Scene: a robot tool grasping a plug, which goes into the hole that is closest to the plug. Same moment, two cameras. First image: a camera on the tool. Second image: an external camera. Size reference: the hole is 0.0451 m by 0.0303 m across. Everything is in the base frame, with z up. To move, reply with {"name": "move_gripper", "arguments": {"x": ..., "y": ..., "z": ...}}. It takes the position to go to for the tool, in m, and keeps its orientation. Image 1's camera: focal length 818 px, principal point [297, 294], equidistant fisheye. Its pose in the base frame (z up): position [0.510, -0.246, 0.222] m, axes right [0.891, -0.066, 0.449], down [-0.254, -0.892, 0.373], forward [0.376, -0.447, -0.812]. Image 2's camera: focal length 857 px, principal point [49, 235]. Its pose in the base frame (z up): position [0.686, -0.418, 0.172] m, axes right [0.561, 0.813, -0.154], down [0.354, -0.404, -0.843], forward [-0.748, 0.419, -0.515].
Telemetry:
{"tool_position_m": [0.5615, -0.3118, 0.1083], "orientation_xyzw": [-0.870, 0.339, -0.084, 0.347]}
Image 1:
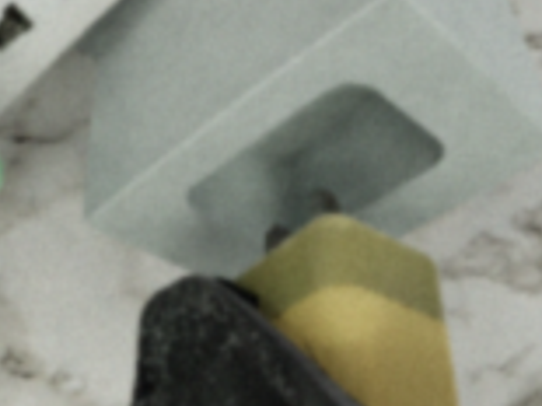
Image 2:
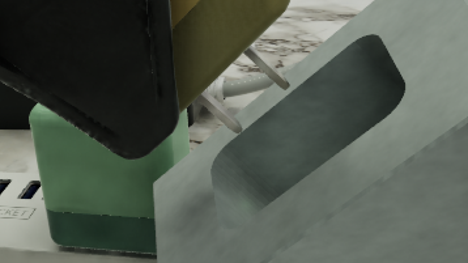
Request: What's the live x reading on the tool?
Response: 0.5615 m
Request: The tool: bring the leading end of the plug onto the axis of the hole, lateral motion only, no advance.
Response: {"name": "move_gripper", "arguments": {"x": 0.5643, "y": -0.3122, "z": 0.1092}}
